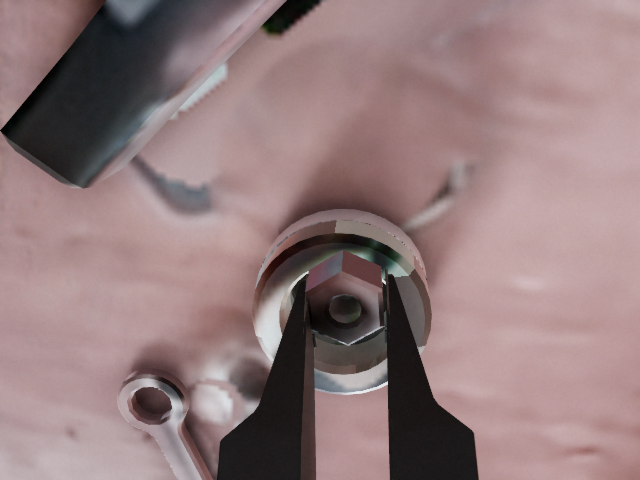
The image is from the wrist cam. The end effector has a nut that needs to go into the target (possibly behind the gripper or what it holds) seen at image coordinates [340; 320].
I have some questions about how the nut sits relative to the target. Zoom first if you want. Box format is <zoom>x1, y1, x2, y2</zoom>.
<zoom>150, 80, 500, 430</zoom>
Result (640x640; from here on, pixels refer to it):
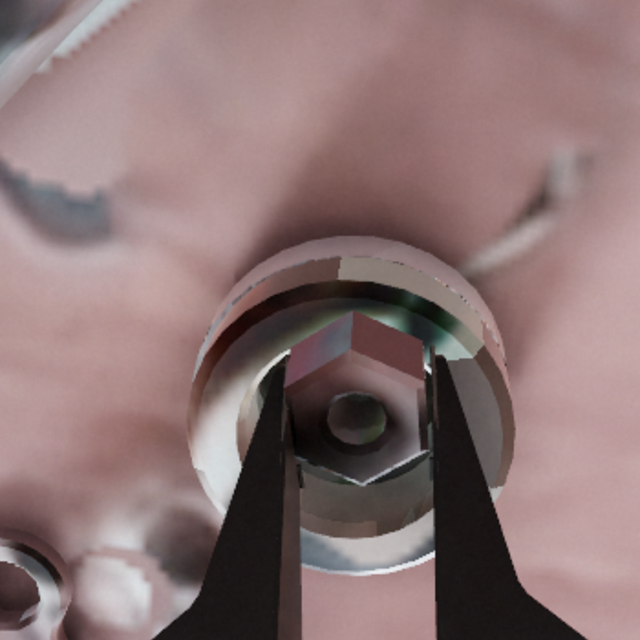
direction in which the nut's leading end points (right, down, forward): [0.06, -0.44, 0.90]
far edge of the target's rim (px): (335, 535)

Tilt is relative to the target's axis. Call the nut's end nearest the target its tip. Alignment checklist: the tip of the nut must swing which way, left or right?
right
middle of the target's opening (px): (348, 440)
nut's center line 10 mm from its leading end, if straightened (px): (353, 415)
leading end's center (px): (359, 373)

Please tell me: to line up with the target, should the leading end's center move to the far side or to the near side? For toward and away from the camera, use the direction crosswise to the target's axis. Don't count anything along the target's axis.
far side

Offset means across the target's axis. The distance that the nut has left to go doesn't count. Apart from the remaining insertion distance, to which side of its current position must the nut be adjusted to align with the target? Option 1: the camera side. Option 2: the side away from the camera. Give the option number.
2
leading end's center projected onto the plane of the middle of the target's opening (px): (362, 349)
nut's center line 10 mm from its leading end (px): (356, 423)
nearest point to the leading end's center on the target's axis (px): (345, 467)
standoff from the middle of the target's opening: 6 mm

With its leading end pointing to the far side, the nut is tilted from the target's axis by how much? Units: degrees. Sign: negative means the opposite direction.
-5

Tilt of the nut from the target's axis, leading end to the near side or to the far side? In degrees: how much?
near side, 5°
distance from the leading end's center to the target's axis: 11 mm
